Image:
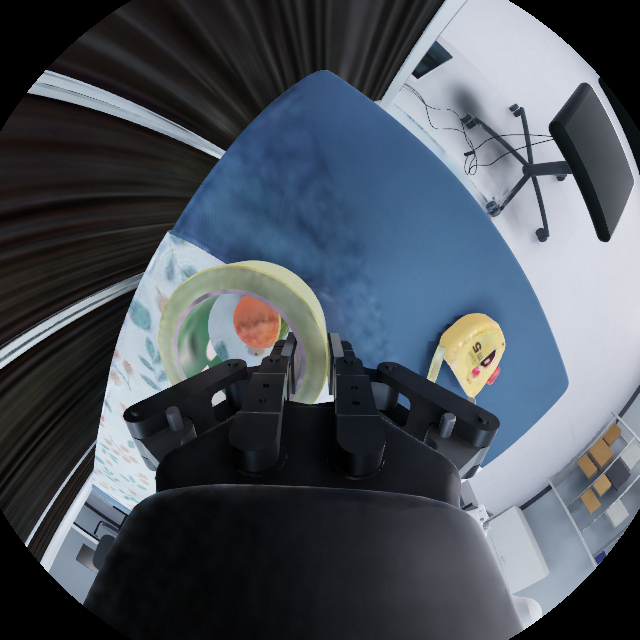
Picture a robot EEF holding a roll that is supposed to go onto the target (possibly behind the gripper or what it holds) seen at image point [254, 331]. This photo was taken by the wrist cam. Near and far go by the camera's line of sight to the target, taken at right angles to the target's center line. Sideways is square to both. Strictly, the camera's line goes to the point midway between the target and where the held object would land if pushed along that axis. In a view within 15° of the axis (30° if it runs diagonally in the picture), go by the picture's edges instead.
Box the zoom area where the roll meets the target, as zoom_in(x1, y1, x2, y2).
zoom_in(160, 210, 380, 430)
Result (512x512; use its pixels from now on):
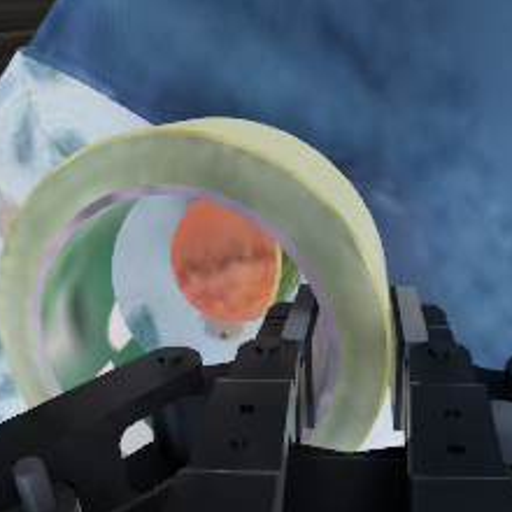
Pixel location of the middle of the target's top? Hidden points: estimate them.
(220, 283)
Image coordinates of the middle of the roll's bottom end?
(220, 285)
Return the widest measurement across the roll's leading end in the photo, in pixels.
324 px
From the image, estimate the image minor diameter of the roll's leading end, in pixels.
299 px
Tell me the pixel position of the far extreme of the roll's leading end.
(156, 404)
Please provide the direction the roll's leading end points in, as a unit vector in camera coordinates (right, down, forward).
[0.00, -0.27, 0.96]
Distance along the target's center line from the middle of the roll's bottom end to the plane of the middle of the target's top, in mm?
8.0 mm
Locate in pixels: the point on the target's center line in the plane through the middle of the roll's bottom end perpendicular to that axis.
(214, 293)
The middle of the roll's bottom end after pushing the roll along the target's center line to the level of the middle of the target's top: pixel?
(226, 275)
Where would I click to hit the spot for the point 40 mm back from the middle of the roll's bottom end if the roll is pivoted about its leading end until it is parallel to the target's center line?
(184, 353)
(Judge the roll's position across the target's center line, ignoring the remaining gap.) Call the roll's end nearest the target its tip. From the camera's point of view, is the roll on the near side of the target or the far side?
The near side.
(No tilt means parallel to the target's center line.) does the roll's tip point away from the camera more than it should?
yes
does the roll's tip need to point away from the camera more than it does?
no
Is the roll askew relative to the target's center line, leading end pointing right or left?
Right
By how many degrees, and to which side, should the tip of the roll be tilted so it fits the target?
3° to the left
